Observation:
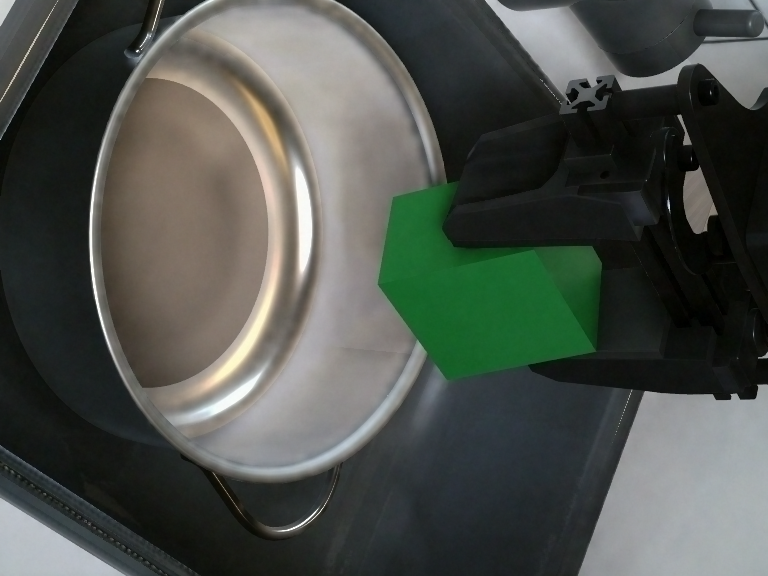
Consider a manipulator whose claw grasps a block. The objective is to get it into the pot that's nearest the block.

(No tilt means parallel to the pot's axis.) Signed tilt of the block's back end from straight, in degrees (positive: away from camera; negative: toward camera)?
+17°

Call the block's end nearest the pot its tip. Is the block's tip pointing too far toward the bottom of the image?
Yes

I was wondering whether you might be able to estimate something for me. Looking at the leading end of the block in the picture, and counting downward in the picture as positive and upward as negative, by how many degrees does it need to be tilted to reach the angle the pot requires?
-13°

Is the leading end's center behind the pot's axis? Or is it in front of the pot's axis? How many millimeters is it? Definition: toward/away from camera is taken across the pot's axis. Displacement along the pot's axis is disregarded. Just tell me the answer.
behind, 7.5 mm

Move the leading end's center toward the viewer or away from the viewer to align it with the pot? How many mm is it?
toward, 7.5 mm
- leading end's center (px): (420, 289)
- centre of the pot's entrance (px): (290, 235)
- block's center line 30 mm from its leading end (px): (538, 263)
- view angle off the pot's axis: 44°

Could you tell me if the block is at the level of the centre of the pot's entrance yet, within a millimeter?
no
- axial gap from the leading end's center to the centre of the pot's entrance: 36.4 mm
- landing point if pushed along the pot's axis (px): (310, 284)
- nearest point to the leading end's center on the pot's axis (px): (400, 237)
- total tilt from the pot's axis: 21°
